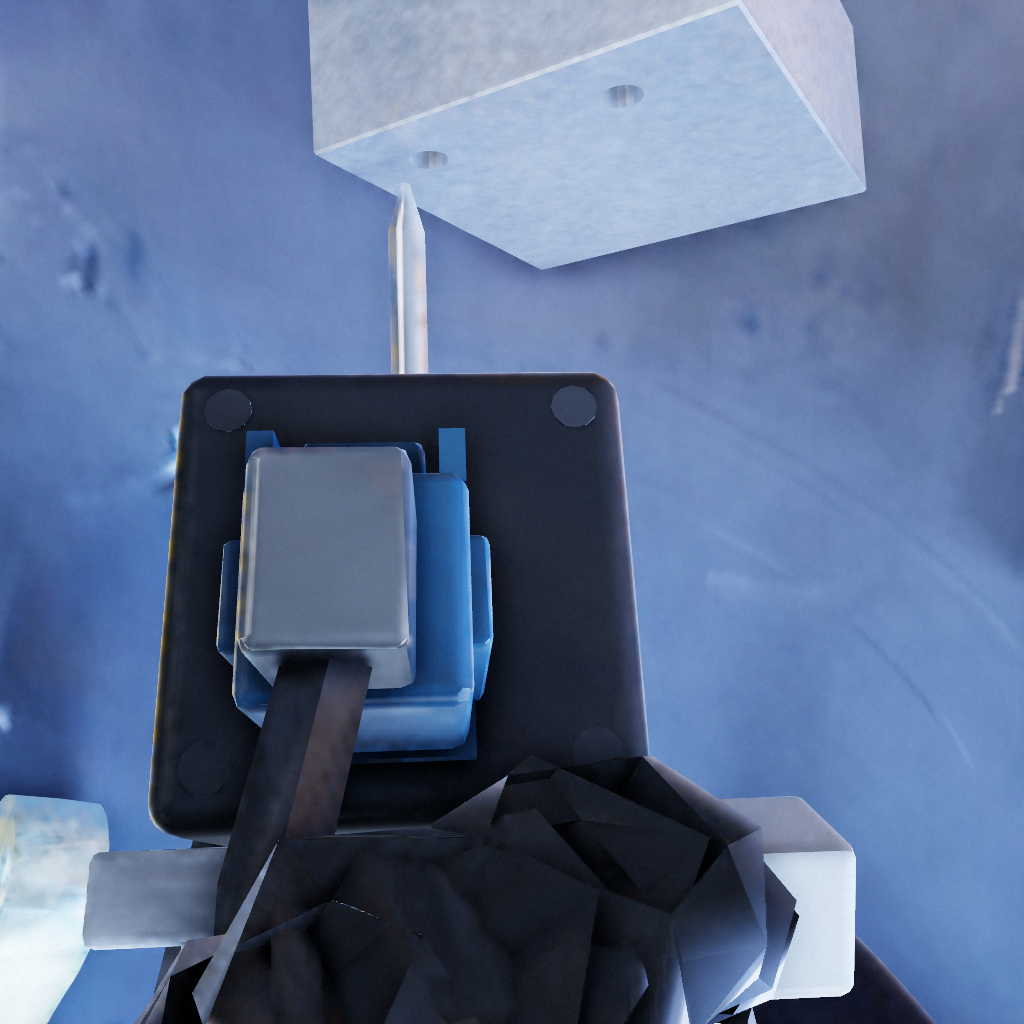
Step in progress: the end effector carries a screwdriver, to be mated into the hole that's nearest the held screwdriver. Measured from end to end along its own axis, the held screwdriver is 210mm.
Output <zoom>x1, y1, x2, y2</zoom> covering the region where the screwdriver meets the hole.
<zoom>290, 70, 520, 300</zoom>
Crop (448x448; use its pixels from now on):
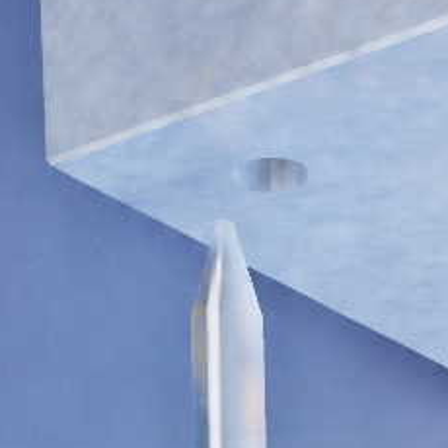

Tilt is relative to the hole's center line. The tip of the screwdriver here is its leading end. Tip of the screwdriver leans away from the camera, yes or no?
No

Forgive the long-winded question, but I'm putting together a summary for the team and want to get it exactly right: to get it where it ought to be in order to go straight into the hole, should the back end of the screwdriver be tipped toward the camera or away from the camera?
Toward

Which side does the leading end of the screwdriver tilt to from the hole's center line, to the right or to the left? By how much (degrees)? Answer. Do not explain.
1° right

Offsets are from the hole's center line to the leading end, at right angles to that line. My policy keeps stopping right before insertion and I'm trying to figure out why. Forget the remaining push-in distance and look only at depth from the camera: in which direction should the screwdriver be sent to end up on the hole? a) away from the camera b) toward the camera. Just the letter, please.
a

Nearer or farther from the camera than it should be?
nearer
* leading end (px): x=224, y=222
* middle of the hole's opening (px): x=270, y=175
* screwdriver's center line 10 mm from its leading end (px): x=226, y=340
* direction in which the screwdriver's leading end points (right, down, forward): [-0.02, -1.00, 0.04]
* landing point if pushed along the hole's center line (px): x=221, y=158
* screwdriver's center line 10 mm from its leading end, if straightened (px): x=229, y=338
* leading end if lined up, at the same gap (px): x=273, y=237
